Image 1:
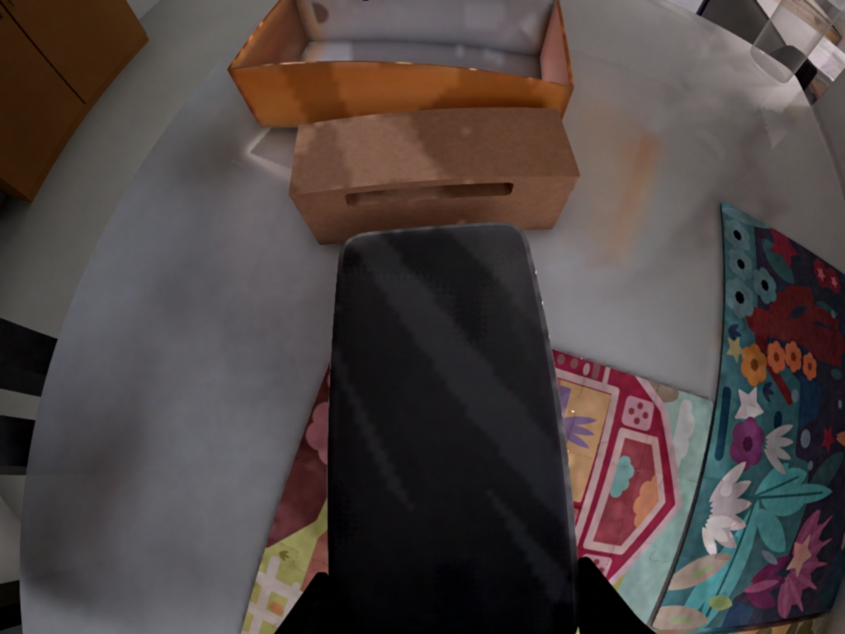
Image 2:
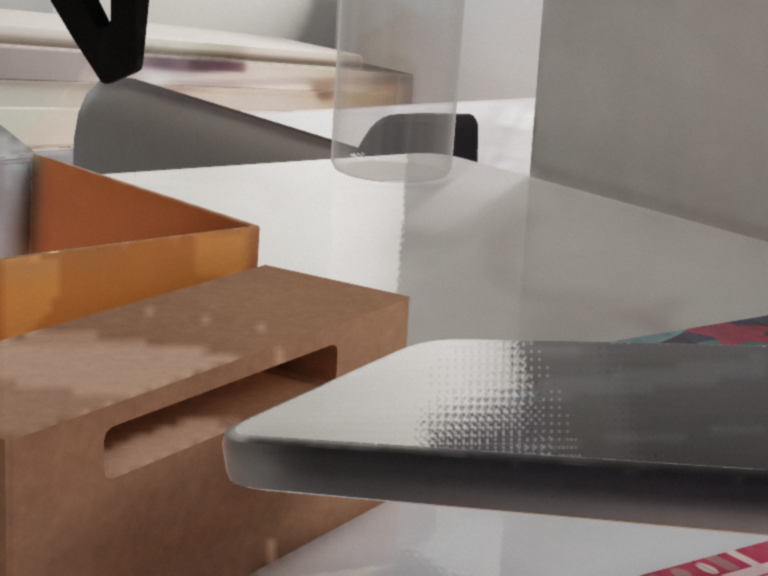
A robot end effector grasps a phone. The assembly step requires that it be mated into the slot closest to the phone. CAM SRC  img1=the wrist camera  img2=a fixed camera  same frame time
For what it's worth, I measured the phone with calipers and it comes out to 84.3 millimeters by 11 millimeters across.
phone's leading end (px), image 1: (432, 231)
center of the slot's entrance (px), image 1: (429, 192)
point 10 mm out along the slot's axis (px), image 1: (430, 209)
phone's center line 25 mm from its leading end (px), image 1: (435, 277)
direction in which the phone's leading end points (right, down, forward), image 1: [-0.04, -0.89, 0.46]
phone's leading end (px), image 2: (323, 405)
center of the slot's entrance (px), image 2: (231, 406)
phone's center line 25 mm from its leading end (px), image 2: (417, 409)
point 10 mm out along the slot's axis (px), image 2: (265, 415)
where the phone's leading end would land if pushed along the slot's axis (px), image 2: (230, 380)
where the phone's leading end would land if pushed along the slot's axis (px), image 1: (428, 185)
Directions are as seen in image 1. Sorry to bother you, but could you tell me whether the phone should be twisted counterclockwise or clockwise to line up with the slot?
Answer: Clockwise
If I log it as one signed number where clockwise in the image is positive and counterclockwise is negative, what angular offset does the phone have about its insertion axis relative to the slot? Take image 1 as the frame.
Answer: -2°
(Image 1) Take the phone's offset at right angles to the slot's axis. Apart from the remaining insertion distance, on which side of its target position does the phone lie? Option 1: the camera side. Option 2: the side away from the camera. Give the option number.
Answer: 1
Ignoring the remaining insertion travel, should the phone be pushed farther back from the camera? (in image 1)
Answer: Yes.
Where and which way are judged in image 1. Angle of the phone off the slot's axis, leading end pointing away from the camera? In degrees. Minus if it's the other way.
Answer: 11
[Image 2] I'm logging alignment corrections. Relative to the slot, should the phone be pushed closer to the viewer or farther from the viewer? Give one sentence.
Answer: It should be pushed farther from the viewer.
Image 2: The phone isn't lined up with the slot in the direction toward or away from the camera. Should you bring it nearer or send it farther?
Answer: Farther
